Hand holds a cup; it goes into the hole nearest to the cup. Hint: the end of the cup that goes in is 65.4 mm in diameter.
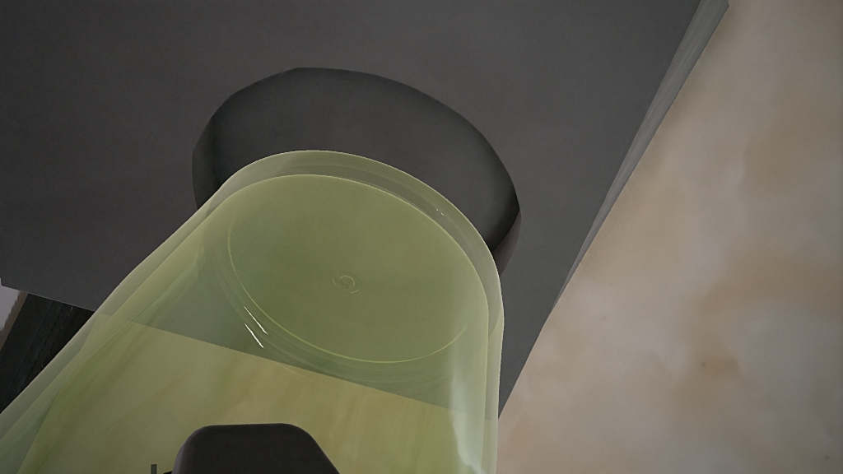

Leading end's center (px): (351, 271)
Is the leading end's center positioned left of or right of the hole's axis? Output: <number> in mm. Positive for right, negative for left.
3.6
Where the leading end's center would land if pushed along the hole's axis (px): (359, 248)
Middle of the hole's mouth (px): (352, 211)
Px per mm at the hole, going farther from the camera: 3.6
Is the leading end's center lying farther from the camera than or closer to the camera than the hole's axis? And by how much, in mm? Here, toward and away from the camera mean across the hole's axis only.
Farther, 9.5 mm
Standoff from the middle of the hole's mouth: 6.8 mm
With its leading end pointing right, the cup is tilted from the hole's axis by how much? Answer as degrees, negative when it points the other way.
4
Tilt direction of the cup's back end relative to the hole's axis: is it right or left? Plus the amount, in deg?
Left, 4 deg
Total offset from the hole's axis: 10.2 mm
